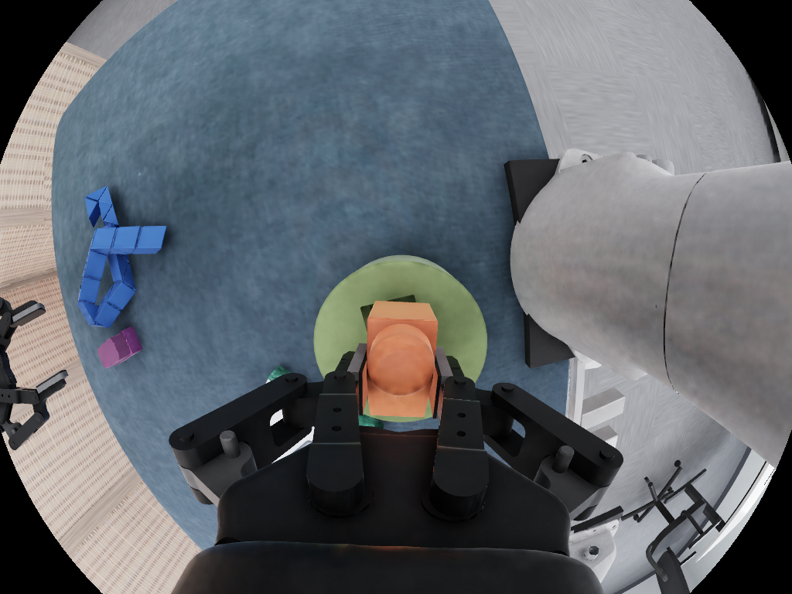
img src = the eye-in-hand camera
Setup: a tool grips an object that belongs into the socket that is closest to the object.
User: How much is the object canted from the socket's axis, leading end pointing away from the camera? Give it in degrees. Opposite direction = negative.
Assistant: 1
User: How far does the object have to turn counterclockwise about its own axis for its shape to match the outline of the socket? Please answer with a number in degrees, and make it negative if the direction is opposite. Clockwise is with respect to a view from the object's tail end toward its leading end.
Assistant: 16
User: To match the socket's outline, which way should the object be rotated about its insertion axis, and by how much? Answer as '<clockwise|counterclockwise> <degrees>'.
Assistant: counterclockwise 16
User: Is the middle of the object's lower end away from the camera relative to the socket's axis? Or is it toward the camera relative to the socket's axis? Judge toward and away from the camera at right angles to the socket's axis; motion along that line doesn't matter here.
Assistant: toward
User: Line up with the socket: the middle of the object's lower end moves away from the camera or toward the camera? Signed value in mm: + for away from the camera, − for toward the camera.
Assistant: 2.0
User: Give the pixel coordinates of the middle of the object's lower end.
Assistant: (400, 354)
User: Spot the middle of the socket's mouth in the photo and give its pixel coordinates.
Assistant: (399, 350)
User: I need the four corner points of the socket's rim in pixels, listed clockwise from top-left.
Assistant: (359, 307), (414, 294), (436, 389), (387, 399)
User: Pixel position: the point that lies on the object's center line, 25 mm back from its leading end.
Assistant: (399, 372)
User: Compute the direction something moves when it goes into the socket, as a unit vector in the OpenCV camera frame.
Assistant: [0.04, -0.20, 0.98]
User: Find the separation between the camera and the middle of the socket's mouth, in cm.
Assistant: 18.2 cm
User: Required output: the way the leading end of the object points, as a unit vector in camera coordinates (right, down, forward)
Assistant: [0.03, -0.19, 0.98]
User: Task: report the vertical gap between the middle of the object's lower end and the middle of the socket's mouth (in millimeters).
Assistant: 11.0
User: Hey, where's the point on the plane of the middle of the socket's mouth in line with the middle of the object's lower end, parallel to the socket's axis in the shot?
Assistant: (400, 347)
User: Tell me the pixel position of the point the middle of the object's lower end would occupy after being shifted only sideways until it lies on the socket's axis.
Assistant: (399, 357)
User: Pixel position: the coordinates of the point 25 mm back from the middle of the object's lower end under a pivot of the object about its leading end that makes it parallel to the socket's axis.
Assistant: (399, 373)
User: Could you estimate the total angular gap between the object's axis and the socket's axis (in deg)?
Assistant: 1
